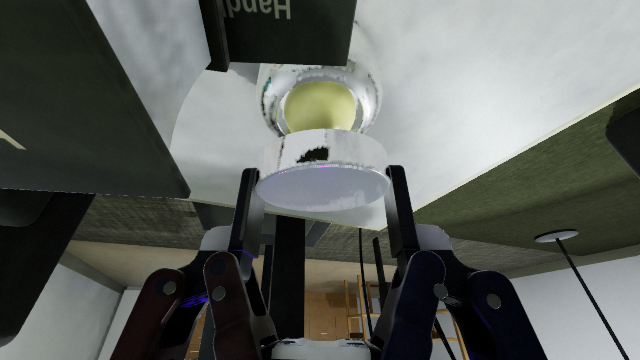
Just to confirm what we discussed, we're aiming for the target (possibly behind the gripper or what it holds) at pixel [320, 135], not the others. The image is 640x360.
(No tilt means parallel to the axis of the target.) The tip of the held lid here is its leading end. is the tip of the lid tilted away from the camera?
no
